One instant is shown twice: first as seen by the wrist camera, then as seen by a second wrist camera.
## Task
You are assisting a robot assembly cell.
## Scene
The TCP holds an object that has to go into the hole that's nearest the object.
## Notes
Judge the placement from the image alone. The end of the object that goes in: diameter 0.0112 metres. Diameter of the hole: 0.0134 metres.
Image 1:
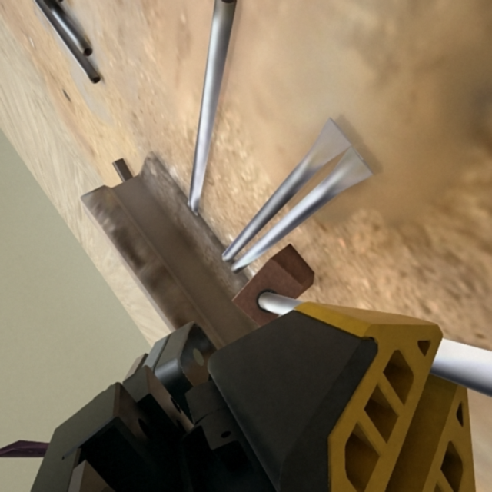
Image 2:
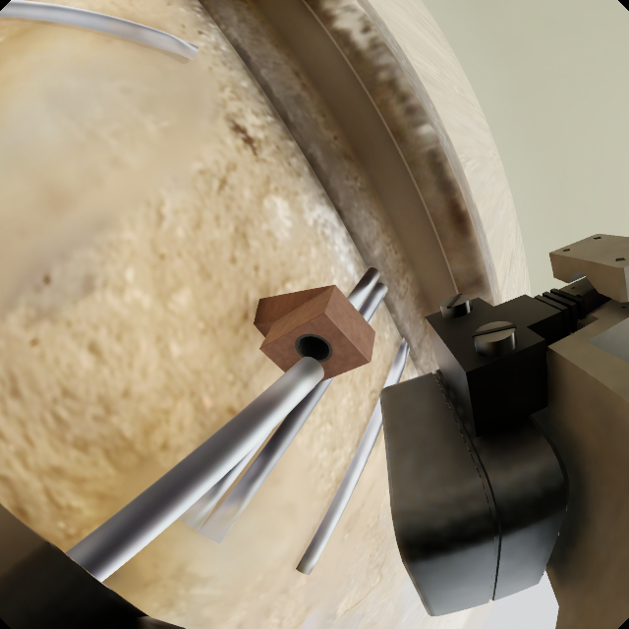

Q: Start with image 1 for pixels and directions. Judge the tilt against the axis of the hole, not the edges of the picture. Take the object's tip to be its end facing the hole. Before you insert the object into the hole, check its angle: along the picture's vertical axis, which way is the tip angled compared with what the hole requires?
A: Up
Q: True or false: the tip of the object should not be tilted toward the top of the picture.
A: True
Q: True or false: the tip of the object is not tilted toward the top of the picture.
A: False
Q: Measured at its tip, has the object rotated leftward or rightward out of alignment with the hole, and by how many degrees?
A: Leftward, 19.0°
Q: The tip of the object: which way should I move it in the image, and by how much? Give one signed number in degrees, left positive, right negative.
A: -19.0°
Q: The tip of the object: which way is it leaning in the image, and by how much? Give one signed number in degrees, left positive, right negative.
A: 19.0°
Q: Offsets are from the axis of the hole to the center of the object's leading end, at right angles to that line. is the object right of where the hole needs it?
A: no
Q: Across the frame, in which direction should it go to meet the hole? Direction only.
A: right
